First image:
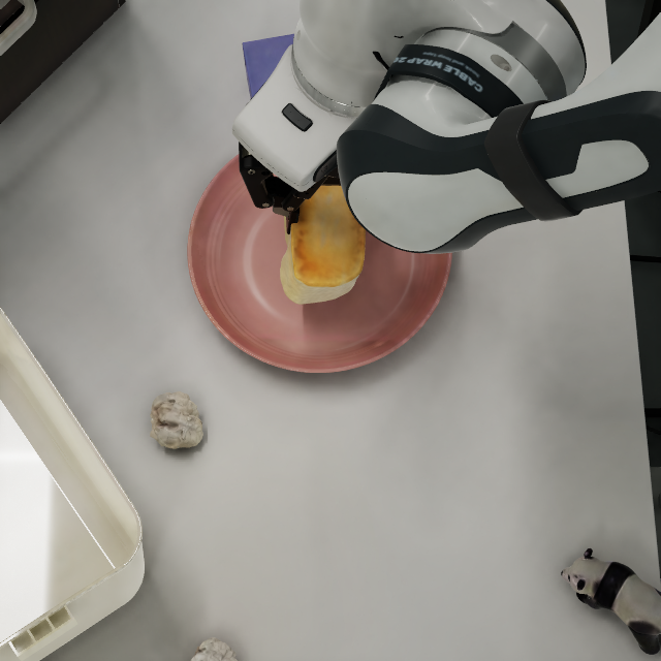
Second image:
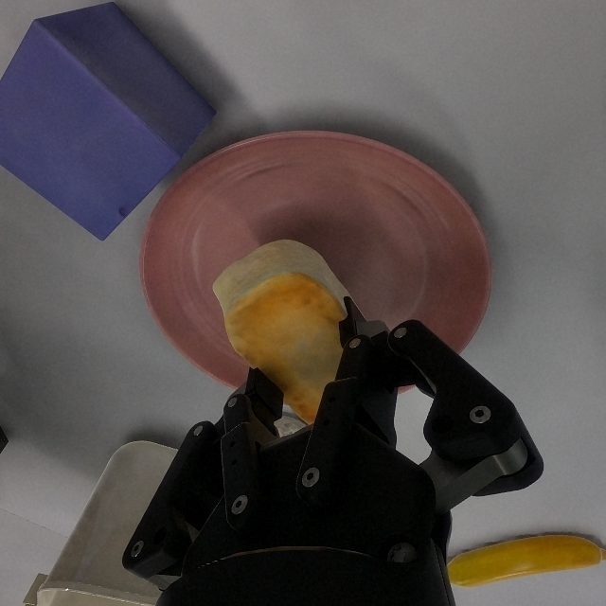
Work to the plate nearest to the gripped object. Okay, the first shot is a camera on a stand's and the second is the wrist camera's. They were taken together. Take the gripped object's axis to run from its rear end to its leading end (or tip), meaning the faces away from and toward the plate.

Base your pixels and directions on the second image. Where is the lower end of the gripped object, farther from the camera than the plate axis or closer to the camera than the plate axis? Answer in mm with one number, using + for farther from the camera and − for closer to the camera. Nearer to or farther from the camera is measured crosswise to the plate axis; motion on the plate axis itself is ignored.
-1
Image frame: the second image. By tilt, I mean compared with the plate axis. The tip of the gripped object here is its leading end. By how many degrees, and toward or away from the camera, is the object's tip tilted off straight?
6 degrees, away from the camera.
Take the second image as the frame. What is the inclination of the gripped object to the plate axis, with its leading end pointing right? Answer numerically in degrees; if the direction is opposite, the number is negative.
-8
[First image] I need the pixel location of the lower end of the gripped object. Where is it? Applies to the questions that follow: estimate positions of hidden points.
[319, 237]
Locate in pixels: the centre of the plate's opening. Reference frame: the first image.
[319, 247]
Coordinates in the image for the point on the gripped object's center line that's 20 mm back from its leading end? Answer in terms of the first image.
[322, 226]
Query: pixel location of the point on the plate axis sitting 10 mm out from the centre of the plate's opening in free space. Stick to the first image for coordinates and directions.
[319, 241]
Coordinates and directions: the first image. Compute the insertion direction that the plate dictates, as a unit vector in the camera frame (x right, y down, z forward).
[0.03, 0.34, 0.94]
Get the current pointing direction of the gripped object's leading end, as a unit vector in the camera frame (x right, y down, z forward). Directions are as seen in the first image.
[-0.14, 0.35, 0.93]
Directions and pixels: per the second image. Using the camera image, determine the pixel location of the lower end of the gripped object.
[308, 324]
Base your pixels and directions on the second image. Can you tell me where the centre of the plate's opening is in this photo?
[310, 306]
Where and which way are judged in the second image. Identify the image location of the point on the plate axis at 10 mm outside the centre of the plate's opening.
[309, 318]
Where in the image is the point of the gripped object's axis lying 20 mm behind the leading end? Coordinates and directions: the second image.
[311, 348]
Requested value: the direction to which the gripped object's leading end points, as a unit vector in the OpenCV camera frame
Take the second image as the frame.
[-0.07, -0.57, 0.82]
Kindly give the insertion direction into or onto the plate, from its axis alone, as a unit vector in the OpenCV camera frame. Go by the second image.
[0.07, -0.65, 0.76]
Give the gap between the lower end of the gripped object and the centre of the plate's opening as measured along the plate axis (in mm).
16
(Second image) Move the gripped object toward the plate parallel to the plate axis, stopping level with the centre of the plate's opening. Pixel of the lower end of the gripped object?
[310, 305]
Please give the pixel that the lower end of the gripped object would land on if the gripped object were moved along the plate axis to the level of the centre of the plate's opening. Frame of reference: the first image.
[319, 245]
